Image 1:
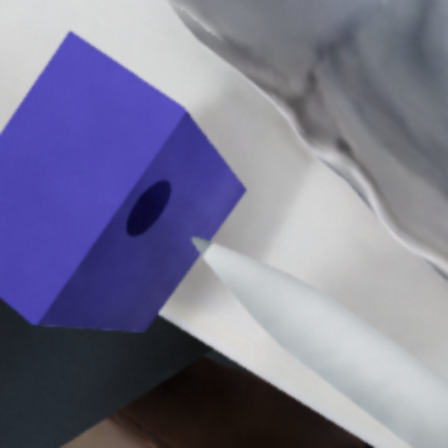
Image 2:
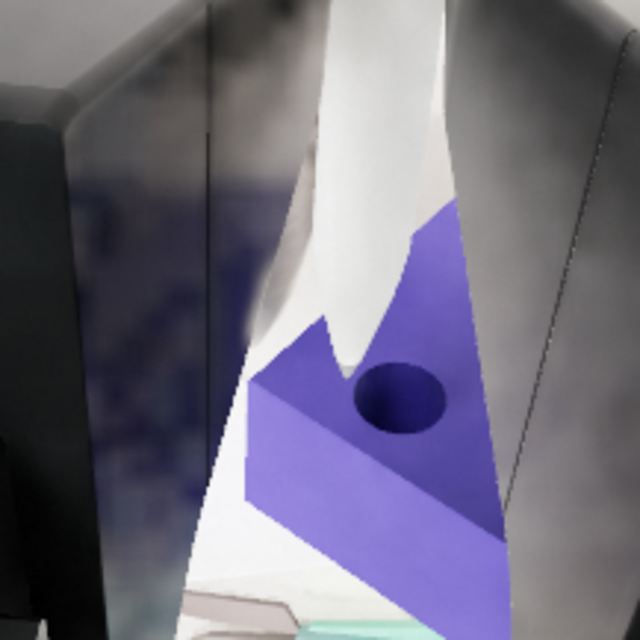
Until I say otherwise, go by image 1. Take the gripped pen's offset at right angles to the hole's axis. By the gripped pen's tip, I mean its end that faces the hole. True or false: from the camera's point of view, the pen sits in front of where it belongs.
True
